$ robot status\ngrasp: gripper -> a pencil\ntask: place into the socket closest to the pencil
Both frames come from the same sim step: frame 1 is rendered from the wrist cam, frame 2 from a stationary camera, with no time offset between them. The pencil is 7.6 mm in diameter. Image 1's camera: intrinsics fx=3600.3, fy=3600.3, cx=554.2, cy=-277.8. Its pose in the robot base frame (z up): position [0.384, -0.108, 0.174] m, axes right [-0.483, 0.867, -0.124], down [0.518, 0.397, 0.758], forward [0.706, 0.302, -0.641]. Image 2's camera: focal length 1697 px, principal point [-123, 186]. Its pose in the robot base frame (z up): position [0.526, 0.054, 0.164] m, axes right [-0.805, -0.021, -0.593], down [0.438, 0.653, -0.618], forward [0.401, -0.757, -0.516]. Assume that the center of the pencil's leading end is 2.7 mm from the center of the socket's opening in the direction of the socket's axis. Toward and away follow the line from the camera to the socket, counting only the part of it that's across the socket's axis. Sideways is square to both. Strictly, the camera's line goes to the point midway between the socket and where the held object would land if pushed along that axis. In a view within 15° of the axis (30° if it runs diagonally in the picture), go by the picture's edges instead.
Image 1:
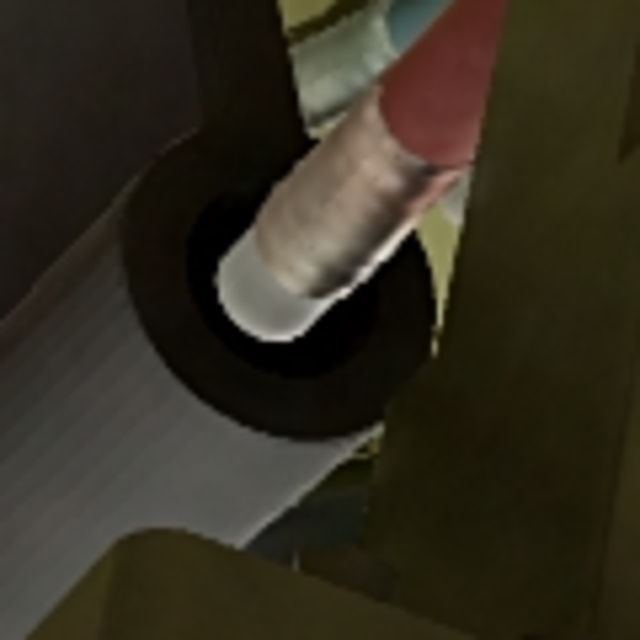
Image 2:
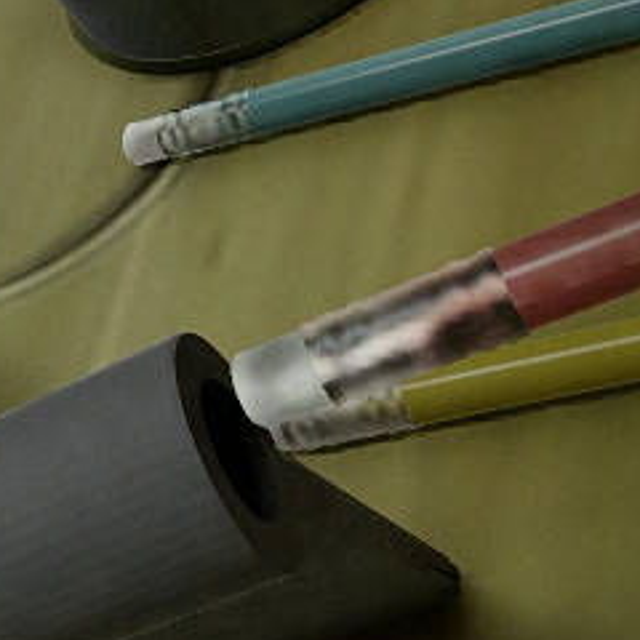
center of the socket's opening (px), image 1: [283, 277]
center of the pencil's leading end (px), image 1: [260, 298]
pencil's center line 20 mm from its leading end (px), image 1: [410, 136]
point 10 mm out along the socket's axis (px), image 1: [354, 210]
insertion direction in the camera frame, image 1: [-0.48, 0.52, 0.71]
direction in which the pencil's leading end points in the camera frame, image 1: [-0.49, 0.57, 0.66]
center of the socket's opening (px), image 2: [240, 450]
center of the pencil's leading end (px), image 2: [244, 394]
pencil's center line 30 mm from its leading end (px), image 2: [601, 256]
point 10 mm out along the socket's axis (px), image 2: [348, 404]
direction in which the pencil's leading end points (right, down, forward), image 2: [-0.84, 0.40, 0.36]
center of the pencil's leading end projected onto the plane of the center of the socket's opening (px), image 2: [215, 406]
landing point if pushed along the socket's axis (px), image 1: [241, 315]

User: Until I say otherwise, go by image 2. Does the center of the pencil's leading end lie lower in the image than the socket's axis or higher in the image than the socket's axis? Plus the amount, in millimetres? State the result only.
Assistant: higher, 4.1 mm

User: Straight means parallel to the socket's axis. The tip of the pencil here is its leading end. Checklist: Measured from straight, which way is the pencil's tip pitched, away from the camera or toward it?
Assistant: The tip is pitched 3.0° toward the camera.

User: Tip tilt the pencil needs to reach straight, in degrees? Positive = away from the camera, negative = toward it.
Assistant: +3.0°

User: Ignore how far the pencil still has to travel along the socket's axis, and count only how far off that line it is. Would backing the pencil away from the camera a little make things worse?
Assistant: No

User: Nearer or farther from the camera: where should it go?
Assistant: farther

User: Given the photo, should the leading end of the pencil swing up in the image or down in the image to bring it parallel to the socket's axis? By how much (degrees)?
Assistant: down, 2.4°

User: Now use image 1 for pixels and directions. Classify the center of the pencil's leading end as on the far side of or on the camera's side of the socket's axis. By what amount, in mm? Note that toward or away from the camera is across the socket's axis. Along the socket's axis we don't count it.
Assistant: camera's side, 4.3 mm

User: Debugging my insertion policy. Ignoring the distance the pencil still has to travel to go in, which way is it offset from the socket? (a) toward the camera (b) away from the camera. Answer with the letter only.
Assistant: a
